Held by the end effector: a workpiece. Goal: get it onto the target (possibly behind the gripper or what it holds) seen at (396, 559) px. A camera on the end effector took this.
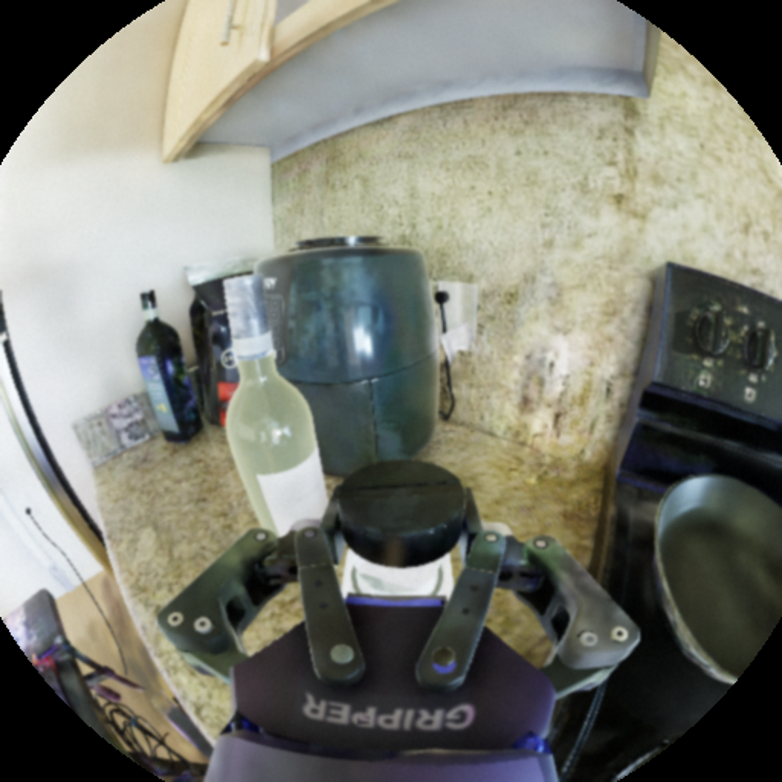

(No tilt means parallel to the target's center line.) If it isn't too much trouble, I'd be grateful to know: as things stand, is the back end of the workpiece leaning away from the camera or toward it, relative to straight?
Away

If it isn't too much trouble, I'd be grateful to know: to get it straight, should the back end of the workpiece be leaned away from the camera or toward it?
Toward

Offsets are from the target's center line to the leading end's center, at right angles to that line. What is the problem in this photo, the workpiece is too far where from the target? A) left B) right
B

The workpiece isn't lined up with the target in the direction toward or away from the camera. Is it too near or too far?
Too near

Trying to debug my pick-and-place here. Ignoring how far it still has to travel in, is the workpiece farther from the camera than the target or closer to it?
Closer
